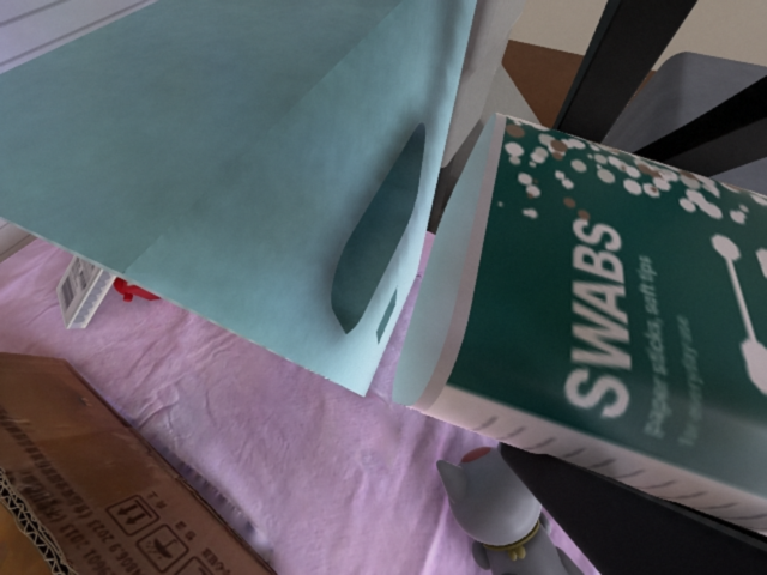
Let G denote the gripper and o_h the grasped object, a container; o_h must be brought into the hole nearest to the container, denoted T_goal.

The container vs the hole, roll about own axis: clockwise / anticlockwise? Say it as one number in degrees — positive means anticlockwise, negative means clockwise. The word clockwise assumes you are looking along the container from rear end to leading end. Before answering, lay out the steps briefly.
Across its leading end, its midline runs from [399, 403] to [463, 168]
Matched to the hole, that would run from [400, 404] to [462, 170]
So it's rolled about 1° anticlockwise
So: 1
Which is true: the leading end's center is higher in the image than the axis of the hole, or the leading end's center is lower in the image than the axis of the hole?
Lower
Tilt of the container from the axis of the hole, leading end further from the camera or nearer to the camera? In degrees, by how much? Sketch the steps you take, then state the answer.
Leading end at [438, 260]
50 mm back along its center line: [652, 332]
If it were straight, that would be at [688, 346]
The difference has a component of 35.1 px further from the camera
At about 4.52 px/mm, that's 35.1 / 4.52 = 7.8 mm
Its rear end leans asin(7.8 / 50) = 9° that way, so its leading end points nearer to the camera
So: 9° nearer
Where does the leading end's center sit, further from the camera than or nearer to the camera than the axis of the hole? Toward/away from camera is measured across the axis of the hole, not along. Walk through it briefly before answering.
Leading end at [438, 260], hole at [387, 231]
Gap along the axis ≈ 18.2 mm
Pushed straight in, it lands at [367, 235]
Its miss has a component of 17.8 px nearer to the camera
Scale that way ≈ 1.0 px/mm
Offset = 17.8 / 1.0 = 17.8 mm
So: Nearer
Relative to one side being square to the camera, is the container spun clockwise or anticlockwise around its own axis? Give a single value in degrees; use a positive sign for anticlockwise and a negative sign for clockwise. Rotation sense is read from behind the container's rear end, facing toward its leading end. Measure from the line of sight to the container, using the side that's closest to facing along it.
-33
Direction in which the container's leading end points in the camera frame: [-0.94, -0.33, 0.03]
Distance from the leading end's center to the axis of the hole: 18.1 mm
